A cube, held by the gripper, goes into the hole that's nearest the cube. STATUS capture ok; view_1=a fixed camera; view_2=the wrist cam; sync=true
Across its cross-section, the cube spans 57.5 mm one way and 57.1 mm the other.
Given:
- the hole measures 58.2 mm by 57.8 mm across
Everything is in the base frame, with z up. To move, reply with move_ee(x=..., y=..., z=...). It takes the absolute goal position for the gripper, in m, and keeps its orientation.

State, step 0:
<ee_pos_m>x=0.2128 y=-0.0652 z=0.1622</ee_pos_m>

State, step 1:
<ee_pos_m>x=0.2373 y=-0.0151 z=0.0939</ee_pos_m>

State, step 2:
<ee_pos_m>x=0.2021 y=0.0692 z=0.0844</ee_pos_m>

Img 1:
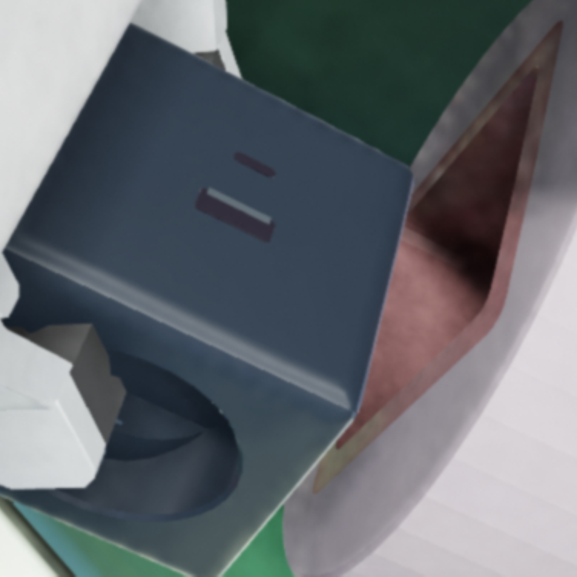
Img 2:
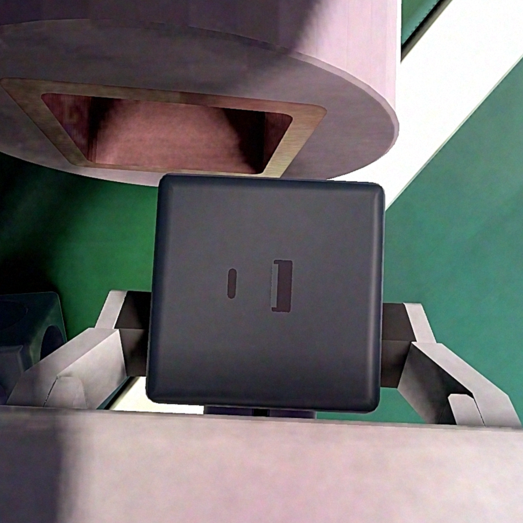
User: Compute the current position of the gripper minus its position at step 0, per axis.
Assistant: x=-0.0107 y=0.1344 z=-0.0778

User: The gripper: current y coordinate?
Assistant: 0.0692 m
